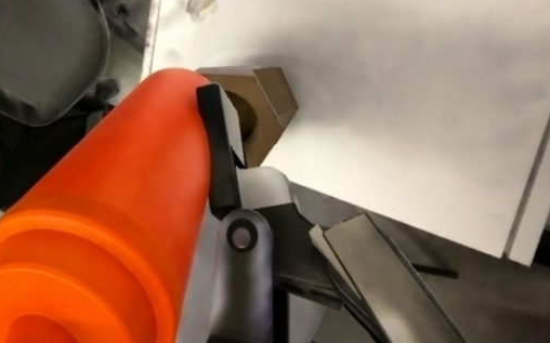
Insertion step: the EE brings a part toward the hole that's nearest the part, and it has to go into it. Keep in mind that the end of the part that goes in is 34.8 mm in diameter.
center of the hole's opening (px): (219, 127)
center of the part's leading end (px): (178, 112)
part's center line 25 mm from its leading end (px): (161, 141)
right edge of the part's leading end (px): (225, 114)
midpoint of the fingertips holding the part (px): (163, 111)
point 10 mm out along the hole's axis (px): (218, 132)

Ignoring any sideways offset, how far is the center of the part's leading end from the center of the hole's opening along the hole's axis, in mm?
Unclear when looking along the axis: probably 41 to 61 mm. A look from the side would help.

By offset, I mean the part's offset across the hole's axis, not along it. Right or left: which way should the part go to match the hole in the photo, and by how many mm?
Right, 12.3 mm

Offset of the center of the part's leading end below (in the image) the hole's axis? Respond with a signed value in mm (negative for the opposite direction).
-16.3

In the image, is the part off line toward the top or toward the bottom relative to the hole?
Toward the top

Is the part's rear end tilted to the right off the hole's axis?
no

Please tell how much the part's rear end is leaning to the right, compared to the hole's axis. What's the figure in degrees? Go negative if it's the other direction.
-2

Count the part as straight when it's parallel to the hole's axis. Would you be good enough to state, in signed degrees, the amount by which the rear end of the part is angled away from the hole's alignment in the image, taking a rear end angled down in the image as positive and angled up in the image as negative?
+10°

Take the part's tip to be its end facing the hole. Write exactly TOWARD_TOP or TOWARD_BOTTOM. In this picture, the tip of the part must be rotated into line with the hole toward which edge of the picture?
TOWARD_BOTTOM
